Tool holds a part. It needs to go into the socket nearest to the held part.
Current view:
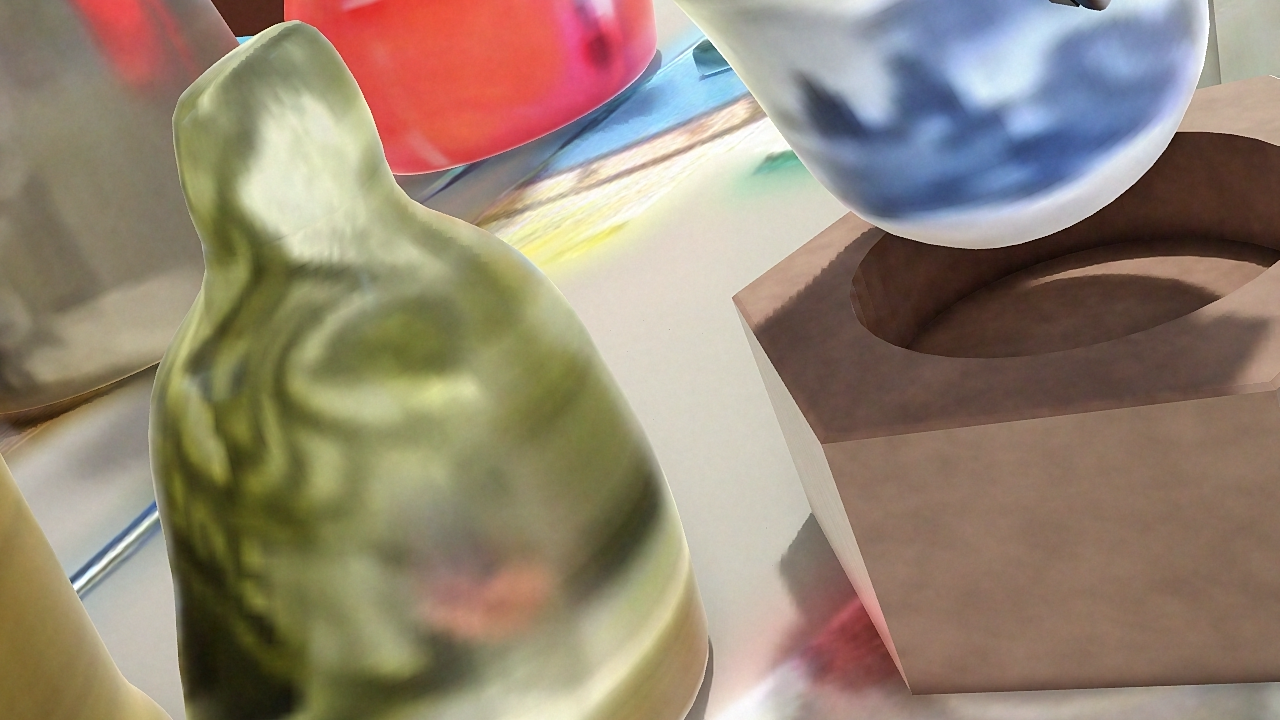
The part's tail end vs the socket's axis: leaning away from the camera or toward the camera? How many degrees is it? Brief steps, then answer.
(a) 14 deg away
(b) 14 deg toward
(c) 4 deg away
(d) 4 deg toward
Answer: If it were straight, the part would be seen about 68° from end-on
It's seen about 54° from end-on
Its tail end leans 68 - 54 = 14° toward the camera, so its bottom points away from the camera
Answer: b
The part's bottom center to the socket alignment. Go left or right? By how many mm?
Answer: 0.8 mm right
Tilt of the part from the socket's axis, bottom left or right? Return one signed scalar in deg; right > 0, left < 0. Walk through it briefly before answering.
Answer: Bottom at (1041, 145)
20 mm back along its center line: (982, 41)
If it were straight, that would be at (1006, 14)
The difference has a component of 29.9 px left
At about 7.65 px/mm, that's 29.9 / 7.65 = 3.9 mm
Its tail end leans asin(3.9 / 20) = 11° that way, so its bottom points right
Answer: 11
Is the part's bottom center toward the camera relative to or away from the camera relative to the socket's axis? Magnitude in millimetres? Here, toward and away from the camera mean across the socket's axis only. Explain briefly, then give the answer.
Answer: Bottom at (1041, 145), socket at (1070, 234)
Gap along the axis ≈ 8.1 mm
Pushed straight in, it lands at (1054, 196)
Its miss has a component of 41.7 px away from the camera
Scale that way ≈ 2.94 px/mm
Offset = 41.7 / 2.94 = 14.2 mm
Answer: 14.2 mm away
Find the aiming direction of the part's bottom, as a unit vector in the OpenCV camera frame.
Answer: [0.55, 0.63, 0.55]
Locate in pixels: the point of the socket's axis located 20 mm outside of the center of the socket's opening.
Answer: (1036, 101)
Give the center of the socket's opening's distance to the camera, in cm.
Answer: 21.2 cm
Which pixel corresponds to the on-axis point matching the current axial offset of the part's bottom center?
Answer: (1057, 182)
